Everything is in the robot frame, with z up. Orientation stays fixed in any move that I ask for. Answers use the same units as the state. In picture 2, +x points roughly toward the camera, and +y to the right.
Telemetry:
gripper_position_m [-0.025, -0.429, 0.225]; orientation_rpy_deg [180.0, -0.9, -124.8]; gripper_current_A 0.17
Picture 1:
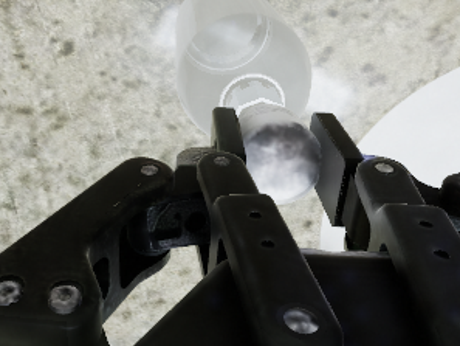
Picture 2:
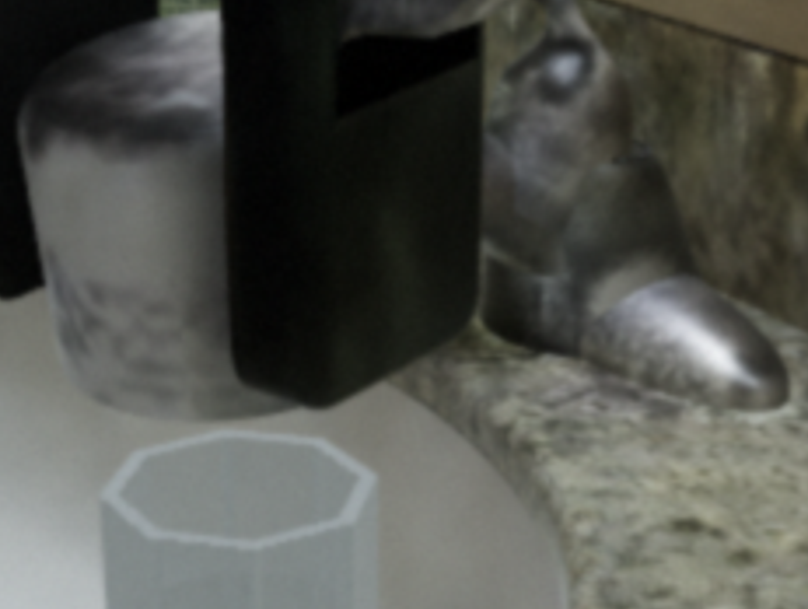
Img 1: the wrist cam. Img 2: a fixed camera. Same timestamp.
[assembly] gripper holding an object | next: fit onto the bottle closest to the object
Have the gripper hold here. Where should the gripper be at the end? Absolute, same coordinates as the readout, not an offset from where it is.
[-0.025, -0.429, 0.225]
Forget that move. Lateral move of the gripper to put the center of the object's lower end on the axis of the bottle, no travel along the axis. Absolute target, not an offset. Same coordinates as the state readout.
[-0.025, -0.429, 0.225]
